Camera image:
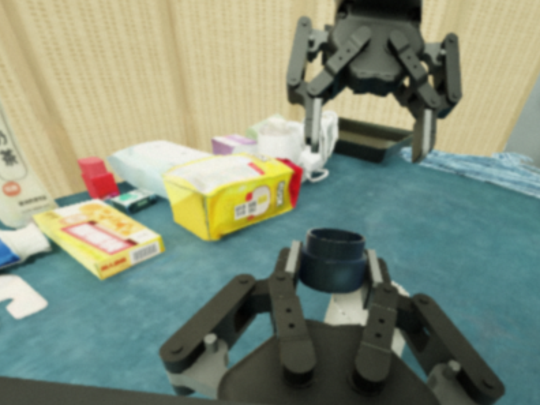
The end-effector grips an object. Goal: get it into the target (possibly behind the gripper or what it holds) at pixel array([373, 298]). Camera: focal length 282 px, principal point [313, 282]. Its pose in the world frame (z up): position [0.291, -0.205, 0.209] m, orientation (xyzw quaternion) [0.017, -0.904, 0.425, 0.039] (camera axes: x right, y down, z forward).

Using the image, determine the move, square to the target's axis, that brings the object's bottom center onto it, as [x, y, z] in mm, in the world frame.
[-29.8, 4.5, 0.0]
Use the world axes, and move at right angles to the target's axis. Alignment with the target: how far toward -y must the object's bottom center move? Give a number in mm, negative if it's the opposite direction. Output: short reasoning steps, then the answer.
Move to the right ≈ 30.0 mm, along [-0.97, 0.25, 0.00]
Move further from the camera ≈ 3.0 mm, along [-0.25, -0.97, 0.00]
y: 30.0 × 0.25 + 3.0 × -0.97 = 4.6 mm
So: -4.6
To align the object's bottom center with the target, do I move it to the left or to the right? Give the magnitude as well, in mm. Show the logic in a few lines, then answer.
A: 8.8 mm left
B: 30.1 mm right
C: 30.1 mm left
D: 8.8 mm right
Bottom at [329, 281], target at [373, 298]
Gap along the axis ≈ 8.8 mm
Pushed straight in, it lands at [328, 291]
Its miss has a component of 45.4 px to the left
Scale that way ≈ 1.51 px/mm
Offset = 45.4 / 1.51 = 30.1 mm
So: B
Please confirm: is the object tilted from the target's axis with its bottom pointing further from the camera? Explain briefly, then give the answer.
Bottom at [329, 281]
30 mm back along its center line: [336, 236]
If it were straight, that would be at [336, 241]
The difference has a component of 7.5 px further from the camera
At about 0.87 px/mm, that's 7.5 / 0.87 = 8.6 mm
Its upper end leans asin(8.6 / 30) = 17° that way, so its bottom points nearer to the camera
So: No
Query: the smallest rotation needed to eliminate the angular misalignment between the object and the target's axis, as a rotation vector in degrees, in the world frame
[-17, 1, 0]
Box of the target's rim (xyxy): [334, 274, 412, 328]
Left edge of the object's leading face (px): [299, 275]
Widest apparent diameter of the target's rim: 80 px
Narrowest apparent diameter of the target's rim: 51 px
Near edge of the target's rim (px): [369, 326]
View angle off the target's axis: 50°
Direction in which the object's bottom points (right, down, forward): [-0.11, 0.92, 0.39]
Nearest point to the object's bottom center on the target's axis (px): [376, 288]
